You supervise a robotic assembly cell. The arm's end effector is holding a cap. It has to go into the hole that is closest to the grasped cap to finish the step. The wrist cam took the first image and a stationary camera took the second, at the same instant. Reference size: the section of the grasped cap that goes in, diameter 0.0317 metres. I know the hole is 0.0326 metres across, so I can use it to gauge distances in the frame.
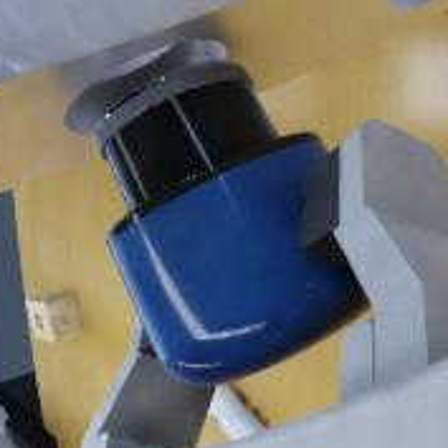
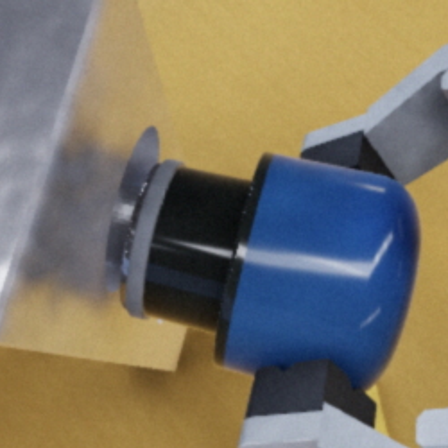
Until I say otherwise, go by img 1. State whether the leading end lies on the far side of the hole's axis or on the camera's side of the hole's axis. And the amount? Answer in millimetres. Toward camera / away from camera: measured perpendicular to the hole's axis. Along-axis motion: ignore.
5 mm to the far side
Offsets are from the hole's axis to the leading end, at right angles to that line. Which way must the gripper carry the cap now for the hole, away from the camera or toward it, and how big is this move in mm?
Toward the camera, 5 mm.
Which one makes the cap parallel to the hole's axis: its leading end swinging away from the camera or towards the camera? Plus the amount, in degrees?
1 deg towards
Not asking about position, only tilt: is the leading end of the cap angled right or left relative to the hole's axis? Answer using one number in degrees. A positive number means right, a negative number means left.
1
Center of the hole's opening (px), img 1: (146, 90)
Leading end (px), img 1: (168, 101)
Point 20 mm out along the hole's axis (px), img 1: (195, 186)
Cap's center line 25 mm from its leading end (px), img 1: (228, 218)
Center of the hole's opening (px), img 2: (134, 209)
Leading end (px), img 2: (142, 235)
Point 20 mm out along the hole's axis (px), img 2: (235, 235)
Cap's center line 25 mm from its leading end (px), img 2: (267, 265)
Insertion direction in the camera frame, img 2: [-0.97, -0.25, 0.03]
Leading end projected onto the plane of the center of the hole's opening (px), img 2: (131, 233)
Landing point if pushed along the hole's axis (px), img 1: (163, 92)
